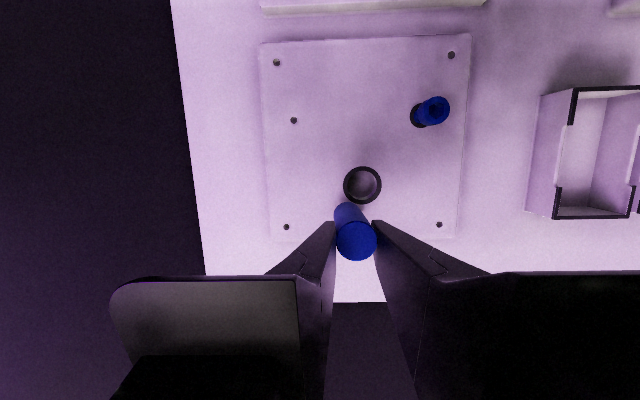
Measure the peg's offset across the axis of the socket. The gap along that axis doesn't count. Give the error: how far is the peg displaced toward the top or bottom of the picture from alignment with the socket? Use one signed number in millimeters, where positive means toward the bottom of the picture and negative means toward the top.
+17.0 mm
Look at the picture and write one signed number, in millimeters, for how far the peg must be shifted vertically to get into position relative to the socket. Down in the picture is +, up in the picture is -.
-17.0 mm
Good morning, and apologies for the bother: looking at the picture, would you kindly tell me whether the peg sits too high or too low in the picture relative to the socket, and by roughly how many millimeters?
Too low, by 17.0 mm
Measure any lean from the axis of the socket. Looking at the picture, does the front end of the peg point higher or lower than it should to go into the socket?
lower
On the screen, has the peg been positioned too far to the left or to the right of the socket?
It has been positioned too far to the left.
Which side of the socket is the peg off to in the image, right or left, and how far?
Left, 8.4 mm
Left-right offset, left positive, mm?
8.4 mm
